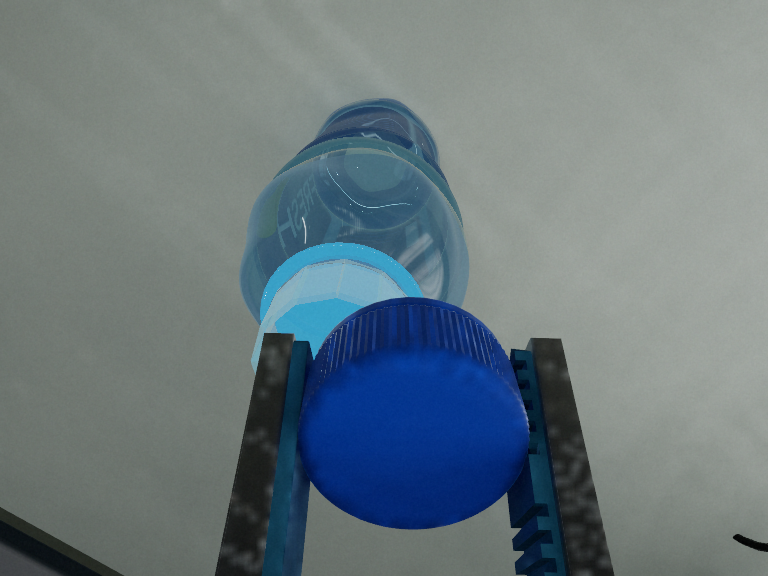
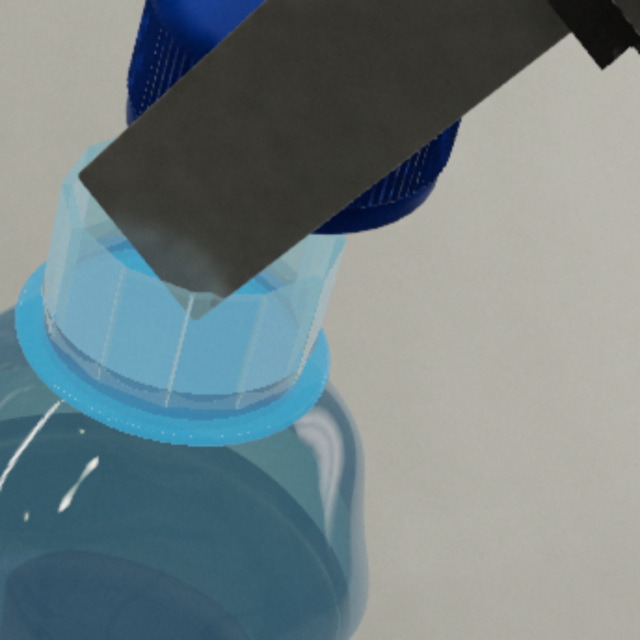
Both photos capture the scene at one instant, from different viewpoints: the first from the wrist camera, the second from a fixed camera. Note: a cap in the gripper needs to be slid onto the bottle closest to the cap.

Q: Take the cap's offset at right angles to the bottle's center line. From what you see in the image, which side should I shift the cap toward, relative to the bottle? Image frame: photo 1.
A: The left
